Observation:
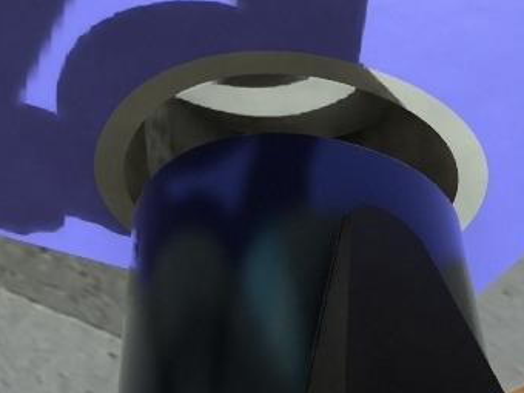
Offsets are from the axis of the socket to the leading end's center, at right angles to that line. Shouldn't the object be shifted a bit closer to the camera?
No
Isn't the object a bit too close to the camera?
Yes
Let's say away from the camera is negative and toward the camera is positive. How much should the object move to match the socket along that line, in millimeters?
-2 mm
